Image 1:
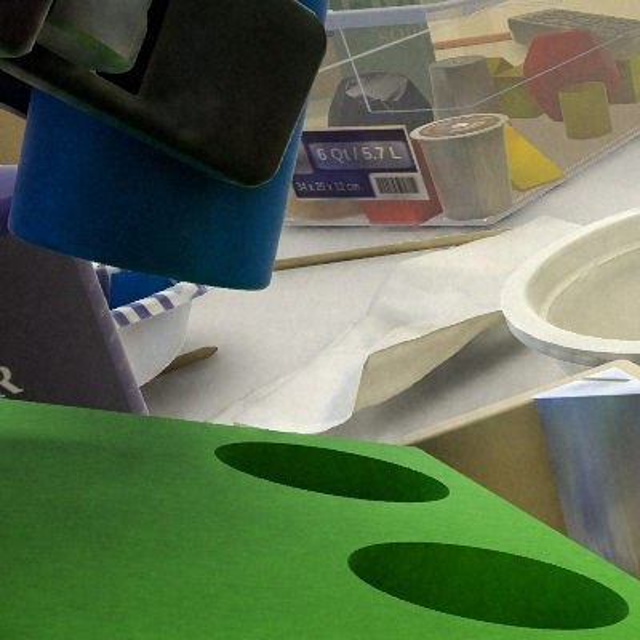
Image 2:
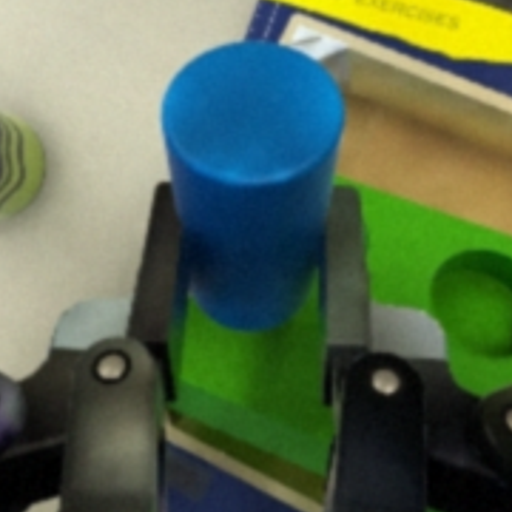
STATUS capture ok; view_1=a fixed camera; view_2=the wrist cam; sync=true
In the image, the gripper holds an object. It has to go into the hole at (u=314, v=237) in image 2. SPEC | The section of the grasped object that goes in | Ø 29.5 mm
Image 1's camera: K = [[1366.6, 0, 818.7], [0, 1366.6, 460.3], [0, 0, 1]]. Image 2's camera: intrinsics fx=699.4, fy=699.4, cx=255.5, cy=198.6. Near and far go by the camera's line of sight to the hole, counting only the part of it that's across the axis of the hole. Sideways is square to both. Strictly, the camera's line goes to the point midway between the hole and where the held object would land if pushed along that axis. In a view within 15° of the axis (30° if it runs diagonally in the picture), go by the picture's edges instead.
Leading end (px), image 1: [142, 263]
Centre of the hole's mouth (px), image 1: [335, 471]
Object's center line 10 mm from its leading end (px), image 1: [158, 183]
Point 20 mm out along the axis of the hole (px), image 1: [365, 325]
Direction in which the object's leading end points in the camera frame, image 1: [-0.25, 0.96, 0.11]
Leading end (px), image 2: [251, 272]
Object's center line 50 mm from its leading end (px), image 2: [251, 140]
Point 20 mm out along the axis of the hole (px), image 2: [320, 198]
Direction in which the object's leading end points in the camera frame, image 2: [-0.01, 0.53, 0.85]
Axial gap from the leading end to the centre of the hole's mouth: 22.1 mm
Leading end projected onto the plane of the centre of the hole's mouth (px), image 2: [251, 310]
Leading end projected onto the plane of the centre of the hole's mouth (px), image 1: [110, 435]
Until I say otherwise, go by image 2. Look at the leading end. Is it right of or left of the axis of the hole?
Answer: Left
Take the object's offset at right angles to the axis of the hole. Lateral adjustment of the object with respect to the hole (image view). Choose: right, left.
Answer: Right
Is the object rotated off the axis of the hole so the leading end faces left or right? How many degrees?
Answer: 0°
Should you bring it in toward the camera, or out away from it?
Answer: Out away from it
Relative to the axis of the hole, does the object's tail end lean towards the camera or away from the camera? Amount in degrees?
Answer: Away, 1°
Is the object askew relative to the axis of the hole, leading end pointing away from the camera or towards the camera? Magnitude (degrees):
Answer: Towards, 1°
